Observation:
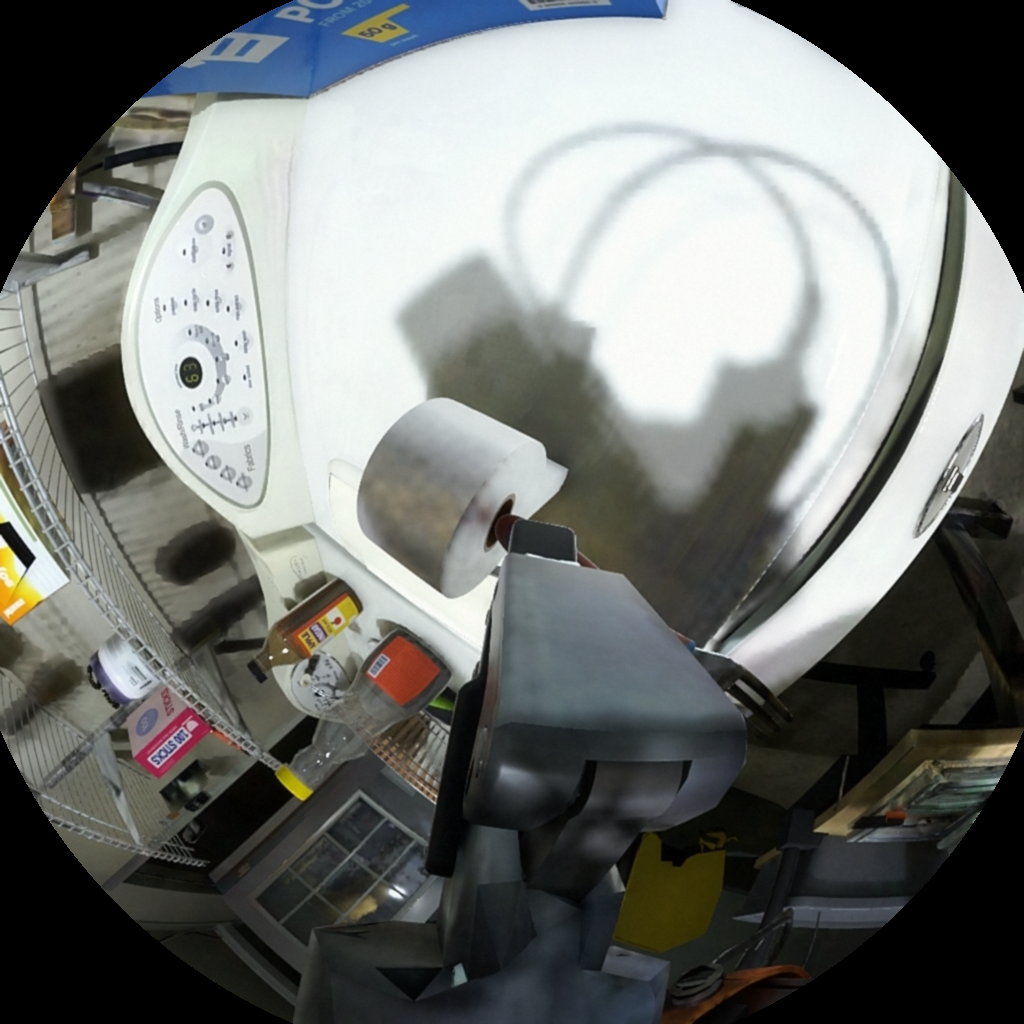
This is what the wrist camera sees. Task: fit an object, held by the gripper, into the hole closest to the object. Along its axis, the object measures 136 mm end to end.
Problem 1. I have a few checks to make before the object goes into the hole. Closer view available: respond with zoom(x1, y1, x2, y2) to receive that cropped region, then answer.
zoom(430, 480, 530, 580)
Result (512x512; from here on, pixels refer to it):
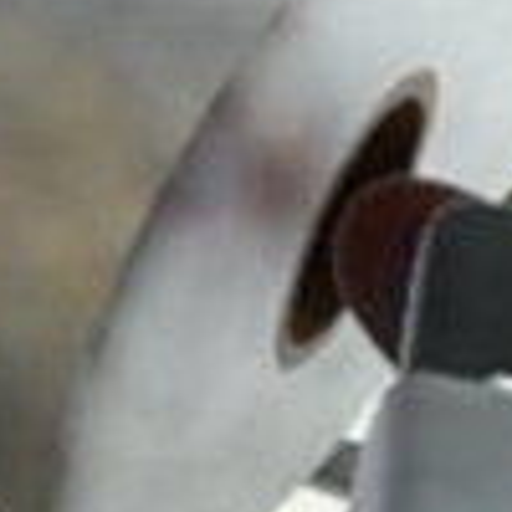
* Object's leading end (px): (346, 214)
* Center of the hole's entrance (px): (356, 224)
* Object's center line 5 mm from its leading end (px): (395, 251)
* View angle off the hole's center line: 72°
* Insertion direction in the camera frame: [-0.82, -0.49, 0.29]
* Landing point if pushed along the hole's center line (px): (328, 203)
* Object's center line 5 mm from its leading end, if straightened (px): (400, 247)
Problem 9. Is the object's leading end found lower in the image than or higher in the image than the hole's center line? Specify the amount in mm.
Higher, 0.3 mm
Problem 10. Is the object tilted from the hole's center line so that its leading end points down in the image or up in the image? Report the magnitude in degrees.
Up, 5°
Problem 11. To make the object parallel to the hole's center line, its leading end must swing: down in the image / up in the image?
Down
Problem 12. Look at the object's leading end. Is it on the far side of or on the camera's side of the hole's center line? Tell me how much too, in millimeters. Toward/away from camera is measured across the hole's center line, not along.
Camera's side, 8.8 mm
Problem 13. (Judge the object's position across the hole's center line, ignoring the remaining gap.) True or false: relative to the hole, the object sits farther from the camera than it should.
False
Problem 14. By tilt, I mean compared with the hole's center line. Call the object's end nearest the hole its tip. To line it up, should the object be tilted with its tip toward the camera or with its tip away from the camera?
Tilt it 5° with its tip toward the camera.
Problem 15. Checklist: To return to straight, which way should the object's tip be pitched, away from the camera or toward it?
The tip should be pitched 5° toward the camera.
